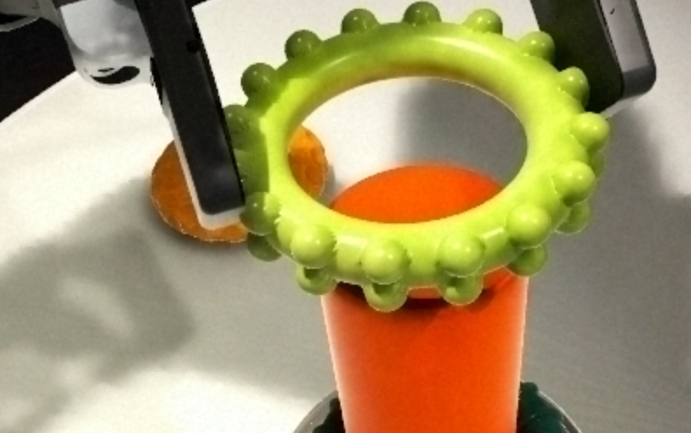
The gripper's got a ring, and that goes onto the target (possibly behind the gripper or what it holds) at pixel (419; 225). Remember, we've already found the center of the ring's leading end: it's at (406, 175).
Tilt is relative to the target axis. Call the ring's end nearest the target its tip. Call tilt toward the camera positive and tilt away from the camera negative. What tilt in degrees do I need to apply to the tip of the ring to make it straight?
+4°

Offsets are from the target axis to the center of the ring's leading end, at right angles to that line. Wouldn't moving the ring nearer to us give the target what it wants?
Yes

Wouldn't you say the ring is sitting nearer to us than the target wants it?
No

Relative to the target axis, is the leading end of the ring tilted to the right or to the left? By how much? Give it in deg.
1° left

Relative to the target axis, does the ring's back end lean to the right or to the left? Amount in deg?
1° right
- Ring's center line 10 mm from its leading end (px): (405, 132)
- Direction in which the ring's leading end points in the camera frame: [0.11, 0.60, 0.79]
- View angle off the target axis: 48°
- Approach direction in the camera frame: [0.13, 0.66, 0.74]
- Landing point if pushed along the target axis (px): (408, 209)
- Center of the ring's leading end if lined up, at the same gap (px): (417, 190)
